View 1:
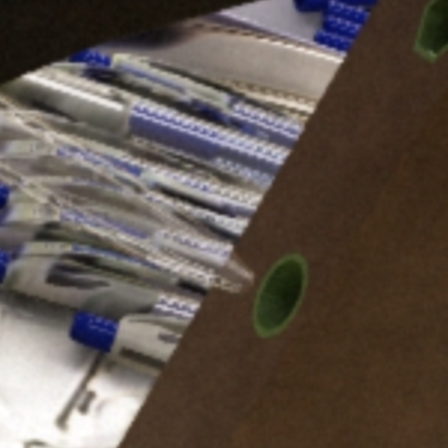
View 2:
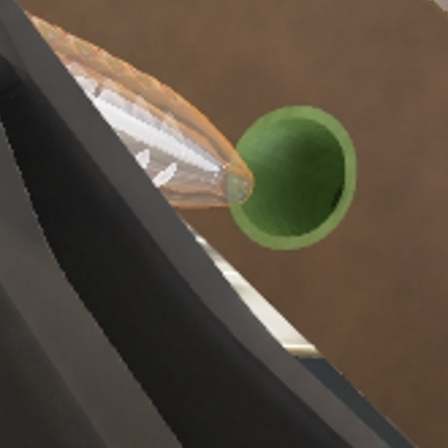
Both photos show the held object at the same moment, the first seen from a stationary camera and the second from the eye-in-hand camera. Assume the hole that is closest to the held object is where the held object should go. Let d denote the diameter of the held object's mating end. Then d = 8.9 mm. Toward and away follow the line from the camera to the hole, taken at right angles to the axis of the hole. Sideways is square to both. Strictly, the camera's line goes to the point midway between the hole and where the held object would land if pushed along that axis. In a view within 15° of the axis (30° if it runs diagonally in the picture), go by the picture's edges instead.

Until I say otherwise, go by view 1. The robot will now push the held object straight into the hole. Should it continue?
No. Swing the held object's tail end 4° toward the bottom of the picture, pivoting on its leading end. Shift the held object 0.0024 m away from the viewer. Then guide it straight in.
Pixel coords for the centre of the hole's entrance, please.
[279, 295]
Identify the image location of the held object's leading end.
[246, 282]
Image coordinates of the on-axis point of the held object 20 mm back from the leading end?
[126, 212]
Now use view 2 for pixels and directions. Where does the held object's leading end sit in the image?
[234, 183]
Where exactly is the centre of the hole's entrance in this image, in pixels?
[290, 177]
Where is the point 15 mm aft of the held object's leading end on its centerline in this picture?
[151, 145]
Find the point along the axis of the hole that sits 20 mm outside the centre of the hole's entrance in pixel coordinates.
[169, 121]
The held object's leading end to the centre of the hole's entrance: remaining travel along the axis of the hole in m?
0.0068 m
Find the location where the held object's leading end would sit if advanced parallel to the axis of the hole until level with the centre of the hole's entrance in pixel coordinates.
[273, 200]
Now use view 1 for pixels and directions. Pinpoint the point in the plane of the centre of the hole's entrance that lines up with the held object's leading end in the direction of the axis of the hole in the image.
[286, 301]
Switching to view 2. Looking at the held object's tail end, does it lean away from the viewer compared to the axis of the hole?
No
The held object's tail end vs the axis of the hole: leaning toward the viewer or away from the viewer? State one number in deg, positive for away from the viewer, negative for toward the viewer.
-4
